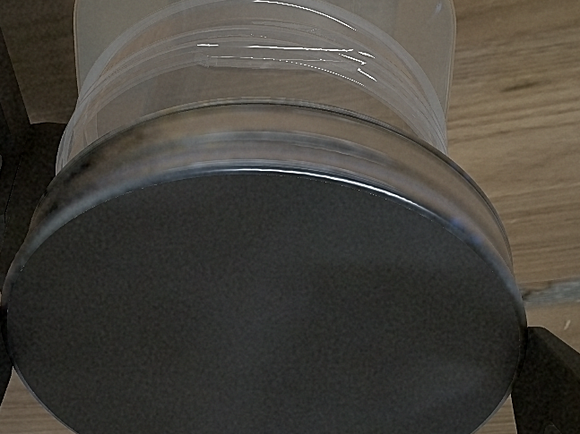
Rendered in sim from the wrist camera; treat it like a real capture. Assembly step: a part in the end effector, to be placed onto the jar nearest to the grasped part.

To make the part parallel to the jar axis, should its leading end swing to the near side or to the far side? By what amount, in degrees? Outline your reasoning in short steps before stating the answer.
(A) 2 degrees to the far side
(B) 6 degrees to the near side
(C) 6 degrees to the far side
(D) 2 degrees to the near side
If it were straight, the part would be seen about 52° from end-on
It's seen about 50° from end-on
Its tail end leans 52 - 50 = 2° to the near side, so its leading end points to the far side
So: D
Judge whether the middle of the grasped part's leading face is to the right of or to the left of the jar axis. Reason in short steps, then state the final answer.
Leading end at (270, 292), jar at (254, 222)
Gap along the axis ≈ 16.2 mm
Pushed straight on, it lands at (275, 228)
Its miss has a component of 21.3 px right
Scale that way ≈ 4.98 px/mm
Offset = 21.3 / 4.98 = 4.3 mm
So: Right
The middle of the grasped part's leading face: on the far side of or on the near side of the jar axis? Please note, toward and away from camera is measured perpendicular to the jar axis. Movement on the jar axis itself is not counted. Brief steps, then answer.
Leading end at (270, 292), jar at (254, 222)
Gap along the axis ≈ 16.2 mm
Pushed straight on, it lands at (275, 228)
Its miss has a component of 4.0 px to the far side
Scale that way ≈ 3.49 px/mm
Offset = 4.0 / 3.49 = 1.1 mm
So: Far side
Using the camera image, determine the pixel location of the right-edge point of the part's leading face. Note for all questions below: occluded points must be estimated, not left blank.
(502, 313)
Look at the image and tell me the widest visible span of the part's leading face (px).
482
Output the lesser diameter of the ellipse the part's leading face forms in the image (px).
325
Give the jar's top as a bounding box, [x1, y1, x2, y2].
[53, 54, 451, 338]
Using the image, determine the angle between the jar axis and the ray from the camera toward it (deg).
46
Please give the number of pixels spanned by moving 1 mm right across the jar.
5.0
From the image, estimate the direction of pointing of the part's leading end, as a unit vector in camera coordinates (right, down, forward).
[0.02, -0.57, 0.82]
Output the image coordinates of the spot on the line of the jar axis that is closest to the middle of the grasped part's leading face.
(247, 286)
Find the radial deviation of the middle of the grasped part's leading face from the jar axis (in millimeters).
4.4
